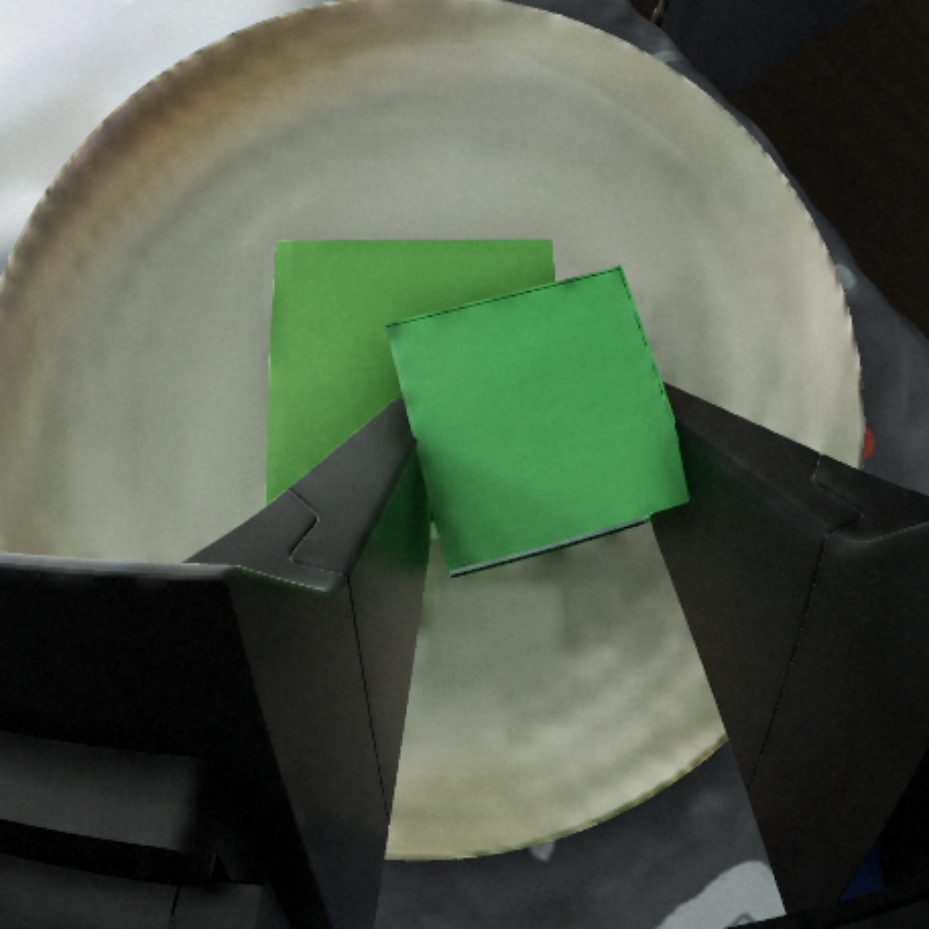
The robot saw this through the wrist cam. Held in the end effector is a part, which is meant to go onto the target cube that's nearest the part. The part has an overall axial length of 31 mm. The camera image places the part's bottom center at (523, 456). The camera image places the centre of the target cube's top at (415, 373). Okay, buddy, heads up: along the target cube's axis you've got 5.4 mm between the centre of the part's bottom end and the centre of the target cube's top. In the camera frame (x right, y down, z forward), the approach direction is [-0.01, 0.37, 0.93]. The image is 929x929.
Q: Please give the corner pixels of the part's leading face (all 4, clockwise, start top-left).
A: (403, 388), (588, 341), (646, 523), (451, 578)
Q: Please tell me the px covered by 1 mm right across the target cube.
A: 6.0
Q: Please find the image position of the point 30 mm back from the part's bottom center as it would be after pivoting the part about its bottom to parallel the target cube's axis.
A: (553, 414)
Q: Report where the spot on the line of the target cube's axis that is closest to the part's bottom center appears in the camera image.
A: (414, 364)
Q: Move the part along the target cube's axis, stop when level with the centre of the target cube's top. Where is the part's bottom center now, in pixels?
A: (519, 462)
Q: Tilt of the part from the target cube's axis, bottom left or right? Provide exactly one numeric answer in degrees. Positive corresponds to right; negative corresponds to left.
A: 2.8
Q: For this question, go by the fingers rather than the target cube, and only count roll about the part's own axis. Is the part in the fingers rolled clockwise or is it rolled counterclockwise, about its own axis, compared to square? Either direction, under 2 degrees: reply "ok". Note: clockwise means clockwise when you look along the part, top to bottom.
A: Counterclockwise
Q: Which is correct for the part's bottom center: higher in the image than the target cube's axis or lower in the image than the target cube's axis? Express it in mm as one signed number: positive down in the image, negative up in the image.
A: 15
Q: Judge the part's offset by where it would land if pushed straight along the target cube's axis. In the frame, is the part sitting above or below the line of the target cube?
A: Below
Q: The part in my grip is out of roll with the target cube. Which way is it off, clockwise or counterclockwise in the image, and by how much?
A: Counterclockwise, by 13.3°.
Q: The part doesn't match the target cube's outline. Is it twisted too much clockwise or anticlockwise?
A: anticlockwise
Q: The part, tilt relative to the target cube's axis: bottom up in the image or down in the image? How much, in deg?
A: Down, 0.8 degrees
